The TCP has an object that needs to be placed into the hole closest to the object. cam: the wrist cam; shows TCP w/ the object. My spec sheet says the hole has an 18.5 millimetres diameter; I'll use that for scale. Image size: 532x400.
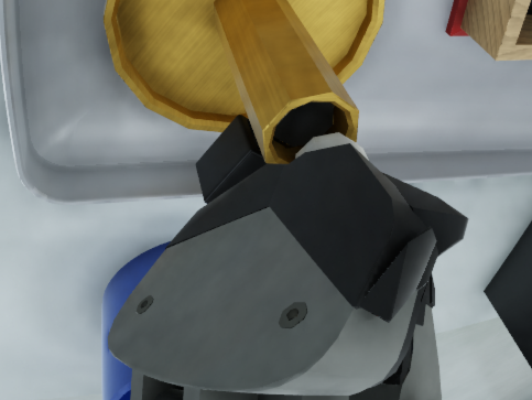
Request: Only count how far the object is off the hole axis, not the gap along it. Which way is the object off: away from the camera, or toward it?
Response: away

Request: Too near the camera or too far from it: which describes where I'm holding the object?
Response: Too far from it.

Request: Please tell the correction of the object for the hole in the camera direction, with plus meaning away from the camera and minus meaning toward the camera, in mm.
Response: -4 mm

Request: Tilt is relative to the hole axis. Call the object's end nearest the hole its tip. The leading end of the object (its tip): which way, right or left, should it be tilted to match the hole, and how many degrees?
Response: Left, 3°

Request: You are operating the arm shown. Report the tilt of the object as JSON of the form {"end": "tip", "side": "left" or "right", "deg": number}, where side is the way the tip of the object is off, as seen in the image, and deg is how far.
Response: {"end": "tip", "side": "right", "deg": 3}

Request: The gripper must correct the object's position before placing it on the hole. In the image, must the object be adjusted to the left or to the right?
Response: To the left

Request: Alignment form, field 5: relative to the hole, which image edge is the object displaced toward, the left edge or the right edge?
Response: Right edge

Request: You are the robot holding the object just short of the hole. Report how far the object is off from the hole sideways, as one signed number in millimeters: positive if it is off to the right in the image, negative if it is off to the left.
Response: +1 mm
